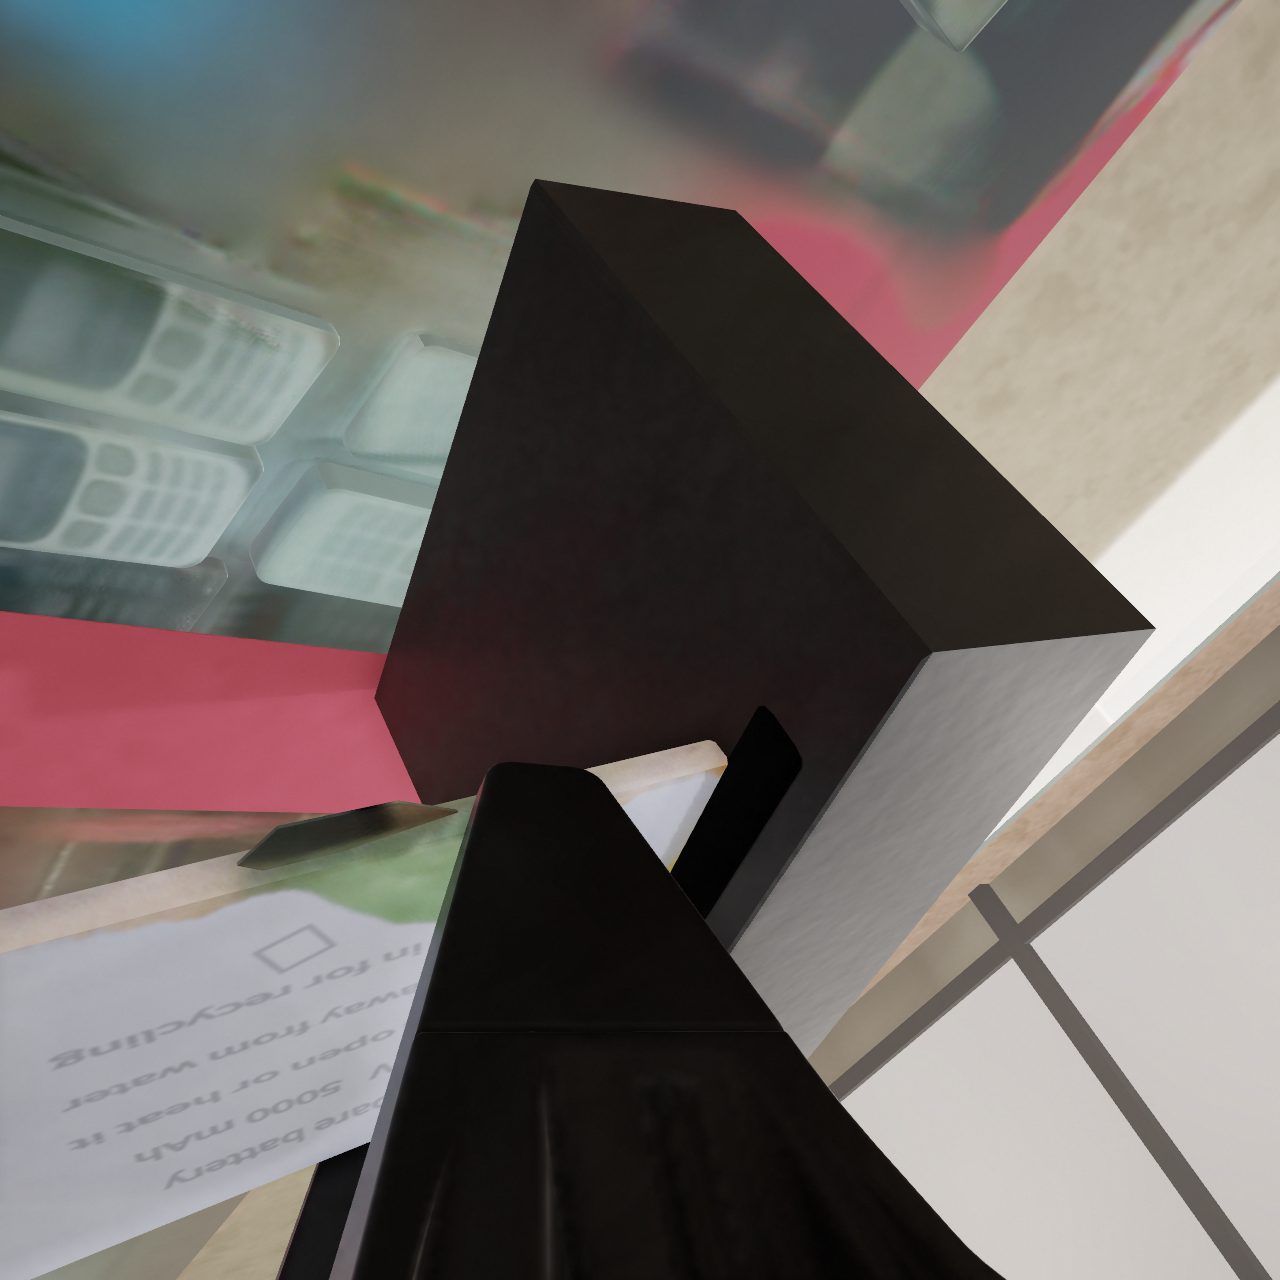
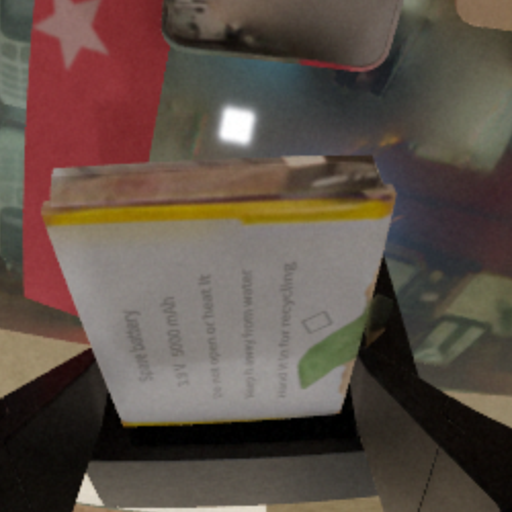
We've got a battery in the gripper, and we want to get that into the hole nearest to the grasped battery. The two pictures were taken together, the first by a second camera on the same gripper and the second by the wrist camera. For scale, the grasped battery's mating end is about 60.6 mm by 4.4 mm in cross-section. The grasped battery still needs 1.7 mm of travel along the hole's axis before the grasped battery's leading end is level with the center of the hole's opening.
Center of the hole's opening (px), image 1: (671,915)
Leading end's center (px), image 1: (635,917)
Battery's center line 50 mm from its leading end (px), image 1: (229,1051)
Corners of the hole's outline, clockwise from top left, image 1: (762,699), (806,760), (599,1086), (572,1029)
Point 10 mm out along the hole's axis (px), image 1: (600,931)
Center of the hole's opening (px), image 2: (247,429)
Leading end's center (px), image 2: (231,417)
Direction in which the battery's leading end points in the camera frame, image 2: [0.01, 0.68, 0.74]
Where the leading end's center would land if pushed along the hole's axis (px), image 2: (231,420)
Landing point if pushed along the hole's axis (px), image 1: (647,914)

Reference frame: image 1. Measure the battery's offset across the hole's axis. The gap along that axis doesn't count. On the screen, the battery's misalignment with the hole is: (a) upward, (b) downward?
(a) upward

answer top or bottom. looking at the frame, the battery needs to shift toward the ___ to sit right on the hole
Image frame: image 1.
bottom

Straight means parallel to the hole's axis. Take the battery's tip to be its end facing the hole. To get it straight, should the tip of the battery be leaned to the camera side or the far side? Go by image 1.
Lean it 2° to the camera side.

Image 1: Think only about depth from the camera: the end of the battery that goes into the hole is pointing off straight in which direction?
Away from the camera

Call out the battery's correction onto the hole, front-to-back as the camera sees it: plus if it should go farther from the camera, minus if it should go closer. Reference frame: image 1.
-5.3 mm

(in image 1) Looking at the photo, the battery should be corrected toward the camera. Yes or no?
Yes

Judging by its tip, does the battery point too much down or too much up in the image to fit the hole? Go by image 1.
up

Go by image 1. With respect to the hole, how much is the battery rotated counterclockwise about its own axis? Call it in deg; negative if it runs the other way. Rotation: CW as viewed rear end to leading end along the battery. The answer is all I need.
1

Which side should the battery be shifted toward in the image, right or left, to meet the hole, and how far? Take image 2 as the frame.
Right, 4.3 mm

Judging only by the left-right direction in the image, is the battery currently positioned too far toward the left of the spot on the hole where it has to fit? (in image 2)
Yes

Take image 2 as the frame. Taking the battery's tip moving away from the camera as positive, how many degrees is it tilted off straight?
5°
